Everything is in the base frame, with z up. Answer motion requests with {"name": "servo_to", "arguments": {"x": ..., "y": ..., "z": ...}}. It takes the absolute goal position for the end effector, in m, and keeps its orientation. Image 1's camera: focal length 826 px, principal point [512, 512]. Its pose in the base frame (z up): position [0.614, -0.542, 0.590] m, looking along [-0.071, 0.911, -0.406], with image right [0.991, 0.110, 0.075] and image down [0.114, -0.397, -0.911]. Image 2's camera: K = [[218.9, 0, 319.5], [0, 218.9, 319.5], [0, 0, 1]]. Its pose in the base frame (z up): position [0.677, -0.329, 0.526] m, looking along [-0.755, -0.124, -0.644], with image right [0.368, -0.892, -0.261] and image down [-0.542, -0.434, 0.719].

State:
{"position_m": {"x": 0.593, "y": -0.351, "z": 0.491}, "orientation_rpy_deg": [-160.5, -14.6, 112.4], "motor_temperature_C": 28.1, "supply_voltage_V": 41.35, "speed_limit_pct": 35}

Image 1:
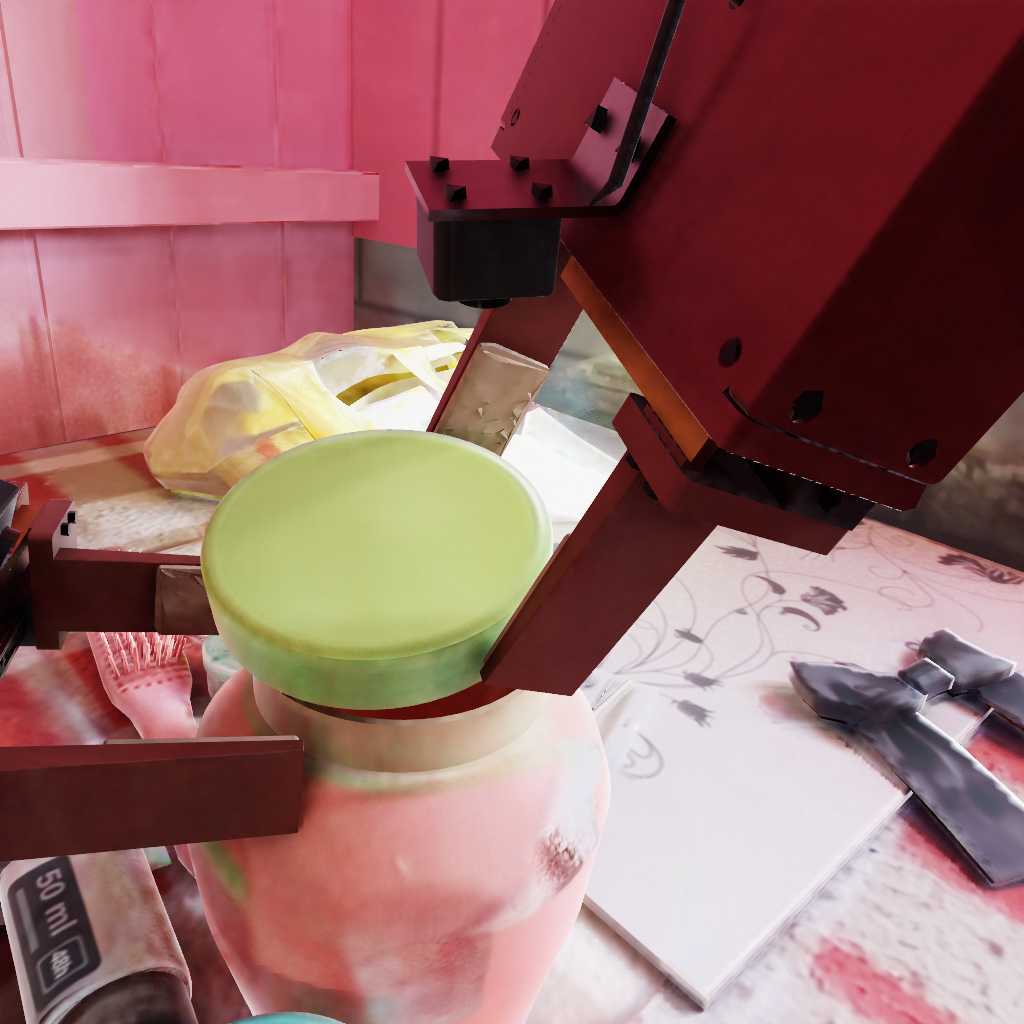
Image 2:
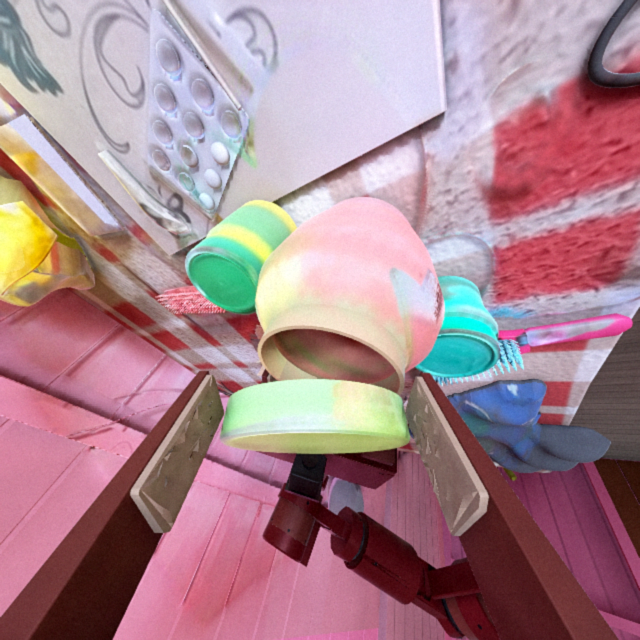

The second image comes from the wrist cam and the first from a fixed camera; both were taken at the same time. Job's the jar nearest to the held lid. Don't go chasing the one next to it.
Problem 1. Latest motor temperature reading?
28.1 C
